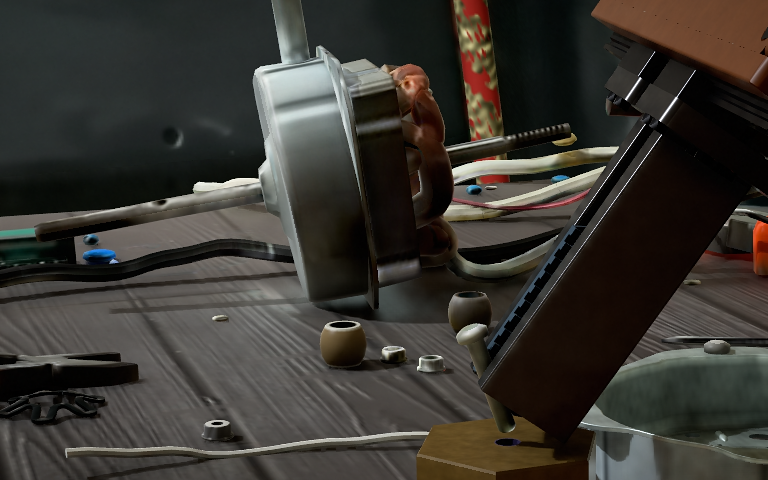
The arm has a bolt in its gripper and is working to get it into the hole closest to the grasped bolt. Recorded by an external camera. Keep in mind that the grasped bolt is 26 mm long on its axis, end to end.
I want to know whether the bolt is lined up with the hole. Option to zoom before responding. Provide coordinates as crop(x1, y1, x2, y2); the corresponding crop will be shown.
crop(440, 290, 600, 450)
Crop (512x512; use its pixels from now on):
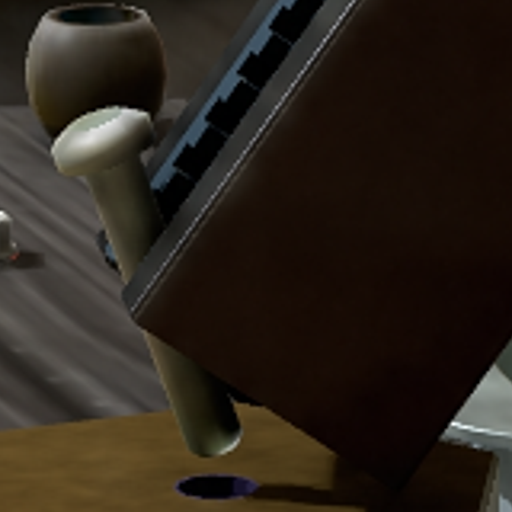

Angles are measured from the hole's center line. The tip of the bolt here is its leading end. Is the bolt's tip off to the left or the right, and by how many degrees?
The right, 19°

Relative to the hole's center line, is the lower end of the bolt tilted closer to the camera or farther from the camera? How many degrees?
Farther, 3°

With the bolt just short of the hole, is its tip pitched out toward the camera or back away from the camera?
Back away from the camera

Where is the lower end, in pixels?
[218, 448]

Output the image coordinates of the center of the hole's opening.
[216, 486]

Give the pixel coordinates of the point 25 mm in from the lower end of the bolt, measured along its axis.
[99, 133]

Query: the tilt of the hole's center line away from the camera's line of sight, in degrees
73°

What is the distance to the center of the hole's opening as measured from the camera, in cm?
43.8 cm

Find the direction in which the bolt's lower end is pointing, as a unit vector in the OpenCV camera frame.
[0.35, 0.91, 0.21]

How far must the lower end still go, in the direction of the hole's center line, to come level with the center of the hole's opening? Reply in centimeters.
0.3 cm

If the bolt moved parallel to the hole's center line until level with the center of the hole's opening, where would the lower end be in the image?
[218, 488]

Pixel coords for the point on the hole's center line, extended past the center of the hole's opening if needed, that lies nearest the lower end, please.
[216, 446]

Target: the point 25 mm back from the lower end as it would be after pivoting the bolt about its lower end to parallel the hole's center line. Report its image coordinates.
[216, 109]
